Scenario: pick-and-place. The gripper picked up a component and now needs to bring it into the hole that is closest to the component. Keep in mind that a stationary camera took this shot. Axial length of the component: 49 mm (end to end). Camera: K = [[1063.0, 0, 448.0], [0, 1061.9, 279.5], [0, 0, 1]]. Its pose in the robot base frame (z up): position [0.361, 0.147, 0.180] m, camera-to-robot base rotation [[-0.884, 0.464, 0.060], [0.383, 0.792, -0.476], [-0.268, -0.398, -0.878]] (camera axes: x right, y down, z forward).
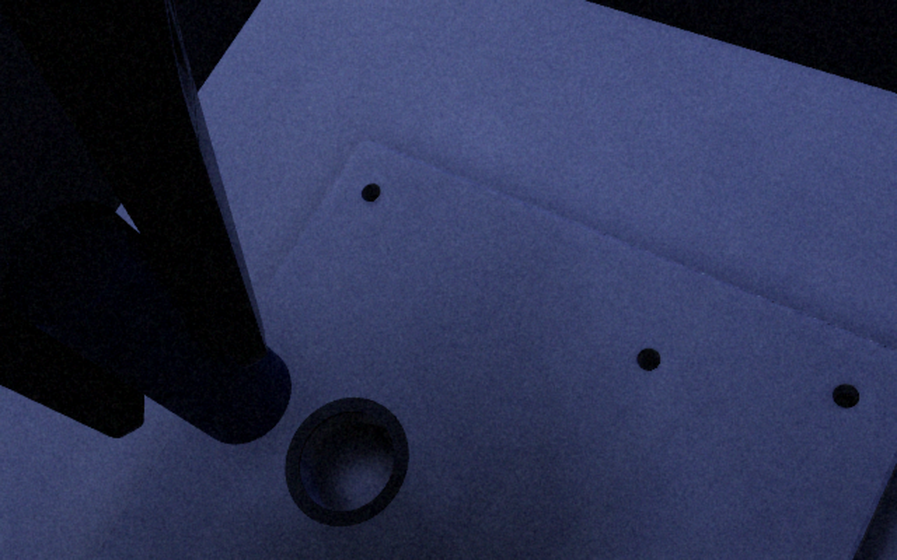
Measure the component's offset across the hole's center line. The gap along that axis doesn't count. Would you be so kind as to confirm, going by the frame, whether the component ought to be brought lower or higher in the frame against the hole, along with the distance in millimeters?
Lower, 6 mm
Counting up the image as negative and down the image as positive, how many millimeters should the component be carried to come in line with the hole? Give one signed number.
+6 mm
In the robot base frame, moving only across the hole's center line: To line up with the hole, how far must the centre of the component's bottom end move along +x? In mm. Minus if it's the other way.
-7
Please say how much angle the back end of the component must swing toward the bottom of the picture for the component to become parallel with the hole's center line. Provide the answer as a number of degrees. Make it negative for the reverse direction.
1
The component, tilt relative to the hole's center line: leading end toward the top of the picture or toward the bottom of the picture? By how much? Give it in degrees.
1° down
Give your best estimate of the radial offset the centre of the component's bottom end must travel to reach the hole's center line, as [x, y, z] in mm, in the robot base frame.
[-6.5, 9.4, 0.0]
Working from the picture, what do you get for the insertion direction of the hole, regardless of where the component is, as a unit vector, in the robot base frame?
[0.00, 0.00, -1.00]
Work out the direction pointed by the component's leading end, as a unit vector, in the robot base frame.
[0.01, 0.02, -1.00]
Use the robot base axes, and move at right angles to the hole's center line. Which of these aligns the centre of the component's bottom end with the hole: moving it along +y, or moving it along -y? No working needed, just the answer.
+y
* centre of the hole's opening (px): (346, 460)
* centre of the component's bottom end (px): (244, 395)
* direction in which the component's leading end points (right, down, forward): [0.26, 0.42, 0.87]
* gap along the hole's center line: 20 mm
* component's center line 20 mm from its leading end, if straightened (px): (182, 352)
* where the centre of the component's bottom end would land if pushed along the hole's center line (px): (294, 429)
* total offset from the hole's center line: 11 mm
